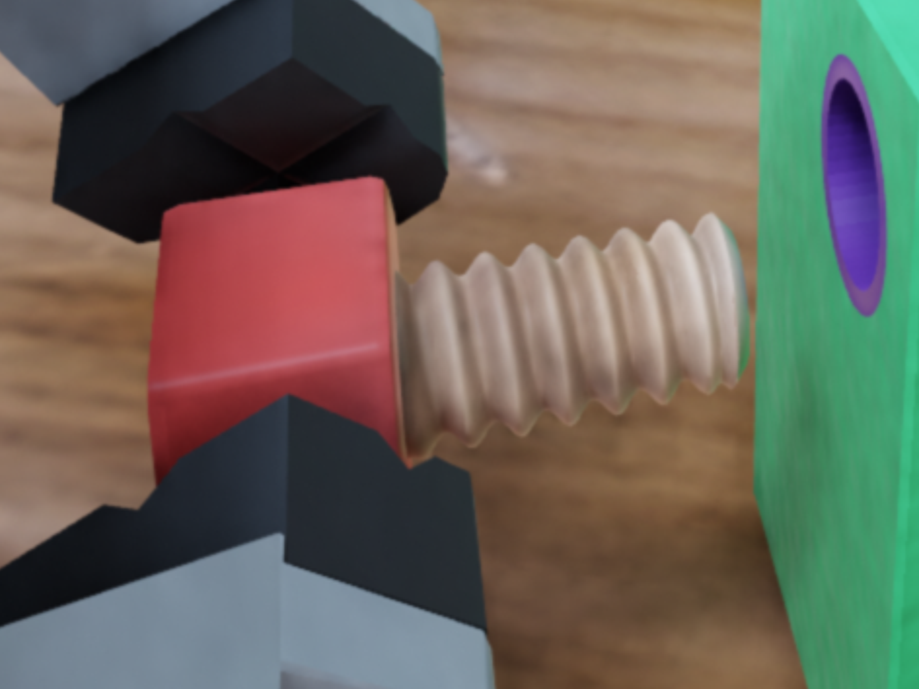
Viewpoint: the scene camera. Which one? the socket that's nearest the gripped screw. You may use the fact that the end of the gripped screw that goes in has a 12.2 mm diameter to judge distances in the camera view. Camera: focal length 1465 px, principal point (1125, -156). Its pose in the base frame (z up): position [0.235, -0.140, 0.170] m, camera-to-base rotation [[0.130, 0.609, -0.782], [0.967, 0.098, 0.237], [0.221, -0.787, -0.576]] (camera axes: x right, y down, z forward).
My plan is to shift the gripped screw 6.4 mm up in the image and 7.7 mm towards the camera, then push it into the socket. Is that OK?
Yes. It's already straight, so go ahead.
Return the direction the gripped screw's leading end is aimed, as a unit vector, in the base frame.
[-0.26, 0.96, 0.00]
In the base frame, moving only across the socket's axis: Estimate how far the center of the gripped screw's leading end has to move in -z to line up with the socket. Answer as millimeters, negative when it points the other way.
-10.0
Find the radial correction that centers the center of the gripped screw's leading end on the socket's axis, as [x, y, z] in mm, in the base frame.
[-0.6, -0.1, 10.0]
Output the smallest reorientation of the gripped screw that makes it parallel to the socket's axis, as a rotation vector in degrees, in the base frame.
[0, 0, -2]
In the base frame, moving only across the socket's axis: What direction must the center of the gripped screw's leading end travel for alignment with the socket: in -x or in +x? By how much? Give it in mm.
0.6 mm -x
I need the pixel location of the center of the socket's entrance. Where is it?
(851, 183)
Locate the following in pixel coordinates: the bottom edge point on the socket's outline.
(863, 291)
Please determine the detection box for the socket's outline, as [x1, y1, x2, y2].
[826, 79, 879, 291]
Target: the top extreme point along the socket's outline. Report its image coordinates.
(839, 79)
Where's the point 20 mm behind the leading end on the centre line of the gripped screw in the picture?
(425, 358)
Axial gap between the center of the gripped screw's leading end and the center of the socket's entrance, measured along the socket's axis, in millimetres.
7.4 mm
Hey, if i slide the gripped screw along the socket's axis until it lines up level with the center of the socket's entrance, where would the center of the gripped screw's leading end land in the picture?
(838, 279)
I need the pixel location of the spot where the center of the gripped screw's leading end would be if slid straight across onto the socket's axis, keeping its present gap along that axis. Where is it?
(743, 199)
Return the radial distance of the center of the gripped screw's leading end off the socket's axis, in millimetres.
10.0
